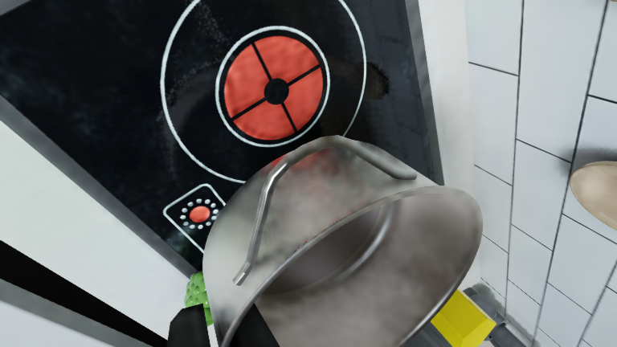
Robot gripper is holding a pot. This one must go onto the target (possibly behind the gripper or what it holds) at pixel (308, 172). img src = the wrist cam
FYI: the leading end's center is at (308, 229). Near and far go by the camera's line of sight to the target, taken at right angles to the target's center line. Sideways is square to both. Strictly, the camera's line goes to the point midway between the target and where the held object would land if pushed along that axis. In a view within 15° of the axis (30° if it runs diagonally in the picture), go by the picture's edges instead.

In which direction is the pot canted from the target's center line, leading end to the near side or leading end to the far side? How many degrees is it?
Near side, 4 deg

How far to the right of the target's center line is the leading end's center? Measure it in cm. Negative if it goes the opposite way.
-2.0

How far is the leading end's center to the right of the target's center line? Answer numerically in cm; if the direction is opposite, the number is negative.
-2.0
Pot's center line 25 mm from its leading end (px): (333, 264)
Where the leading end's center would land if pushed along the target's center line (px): (279, 189)
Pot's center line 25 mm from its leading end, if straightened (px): (332, 262)
